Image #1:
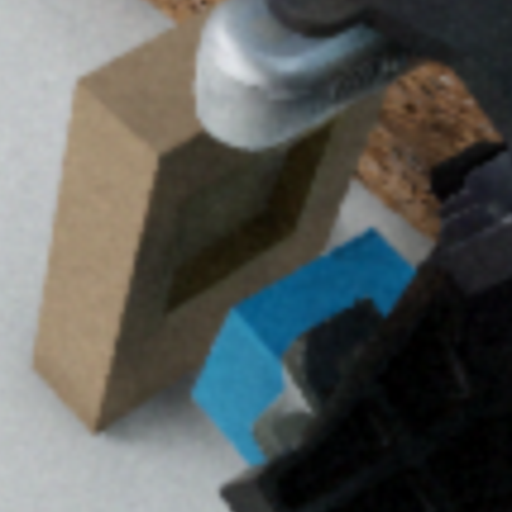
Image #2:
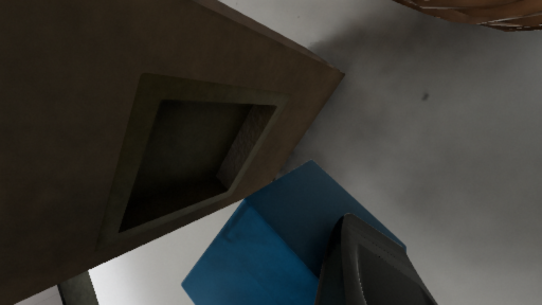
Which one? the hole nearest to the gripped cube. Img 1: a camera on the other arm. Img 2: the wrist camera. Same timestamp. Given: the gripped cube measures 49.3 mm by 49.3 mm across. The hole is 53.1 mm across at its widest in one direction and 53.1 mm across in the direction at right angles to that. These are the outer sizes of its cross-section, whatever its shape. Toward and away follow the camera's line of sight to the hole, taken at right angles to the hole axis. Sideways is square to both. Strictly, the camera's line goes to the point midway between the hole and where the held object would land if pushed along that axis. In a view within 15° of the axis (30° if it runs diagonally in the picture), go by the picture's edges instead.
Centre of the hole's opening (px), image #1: [246, 220]
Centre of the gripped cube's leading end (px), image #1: [278, 312]
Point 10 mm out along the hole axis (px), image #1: [272, 244]
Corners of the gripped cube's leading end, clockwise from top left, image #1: [230, 306], [373, 225], [320, 317], [189, 394]
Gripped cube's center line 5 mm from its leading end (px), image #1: [291, 326]
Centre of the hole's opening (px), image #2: [206, 162]
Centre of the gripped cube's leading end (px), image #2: [252, 215]
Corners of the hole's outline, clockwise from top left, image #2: [160, 99], [278, 105], [227, 191], [117, 233]
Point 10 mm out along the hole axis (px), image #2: [223, 180]
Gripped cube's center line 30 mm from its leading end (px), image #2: [308, 276]
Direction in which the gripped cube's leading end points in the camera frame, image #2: [-0.69, -0.67, 0.26]
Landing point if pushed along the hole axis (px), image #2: [215, 174]
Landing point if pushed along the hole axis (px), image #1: [217, 254]
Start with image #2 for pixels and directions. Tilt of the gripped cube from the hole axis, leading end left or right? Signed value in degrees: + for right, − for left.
0
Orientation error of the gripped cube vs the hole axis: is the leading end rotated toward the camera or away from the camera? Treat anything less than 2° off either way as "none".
Toward
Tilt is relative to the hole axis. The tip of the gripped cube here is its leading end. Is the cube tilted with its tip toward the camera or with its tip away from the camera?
It's tilted 5° with its tip toward the camera.
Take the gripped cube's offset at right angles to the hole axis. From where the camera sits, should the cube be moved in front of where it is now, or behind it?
in front
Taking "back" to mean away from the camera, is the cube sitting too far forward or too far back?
too far back
